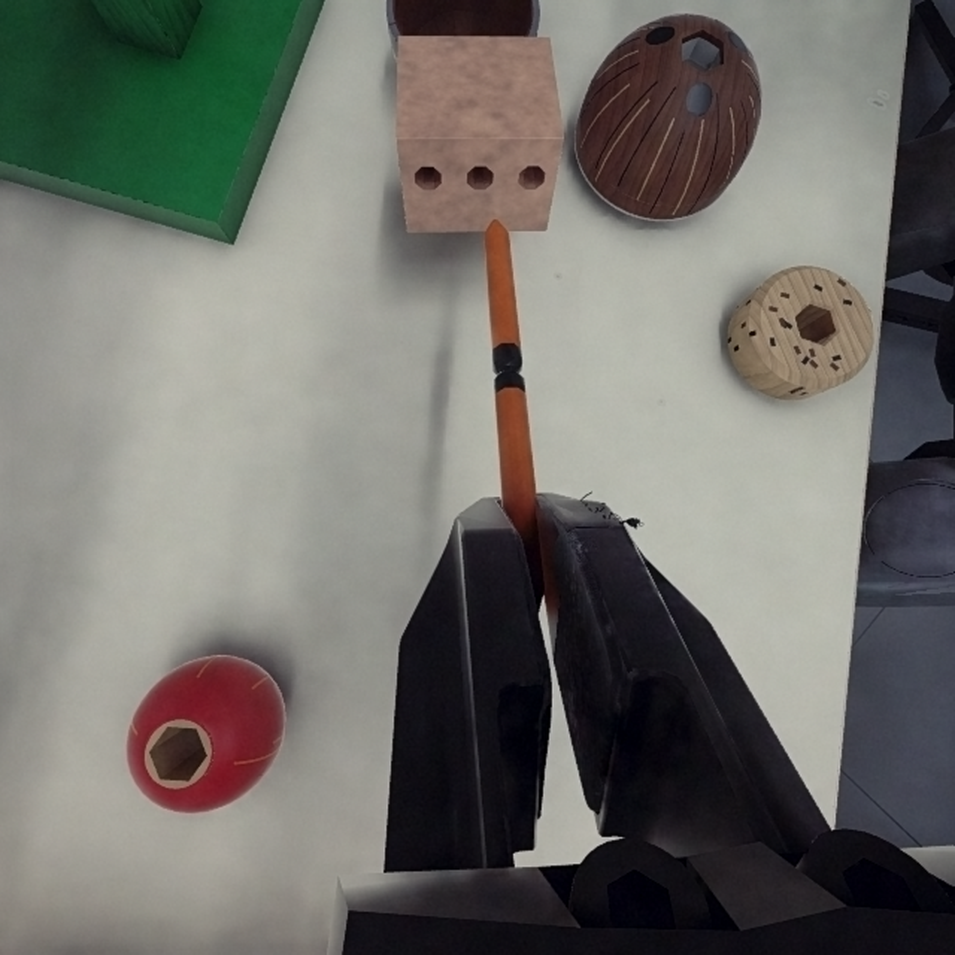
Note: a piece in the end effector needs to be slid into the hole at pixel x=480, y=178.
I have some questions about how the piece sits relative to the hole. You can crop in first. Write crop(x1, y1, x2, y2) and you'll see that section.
crop(370, 80, 630, 340)
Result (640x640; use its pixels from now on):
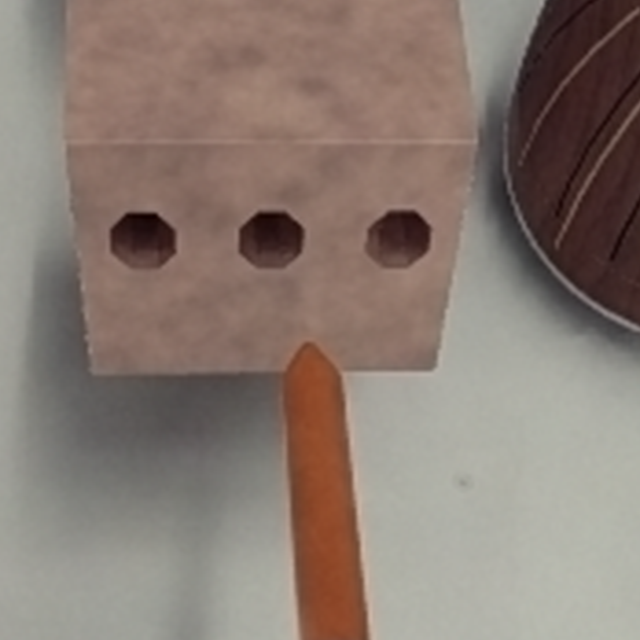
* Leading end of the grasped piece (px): (308, 352)
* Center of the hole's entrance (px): (271, 240)
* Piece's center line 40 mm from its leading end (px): (330, 606)
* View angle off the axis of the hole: 39°
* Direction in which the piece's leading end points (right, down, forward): [-0.03, -0.85, 0.52]
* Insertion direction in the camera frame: [-0.04, -0.93, 0.37]
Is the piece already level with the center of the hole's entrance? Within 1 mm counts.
No
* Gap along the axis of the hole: 24 mm
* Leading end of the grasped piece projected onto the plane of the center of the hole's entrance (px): (298, 200)
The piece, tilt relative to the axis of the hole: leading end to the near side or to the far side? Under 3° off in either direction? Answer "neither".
Far side
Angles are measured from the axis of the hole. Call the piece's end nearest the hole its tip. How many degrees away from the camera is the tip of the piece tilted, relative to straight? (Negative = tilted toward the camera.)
10°
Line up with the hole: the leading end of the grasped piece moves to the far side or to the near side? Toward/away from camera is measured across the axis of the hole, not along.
Far side
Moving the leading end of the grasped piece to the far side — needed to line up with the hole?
Yes
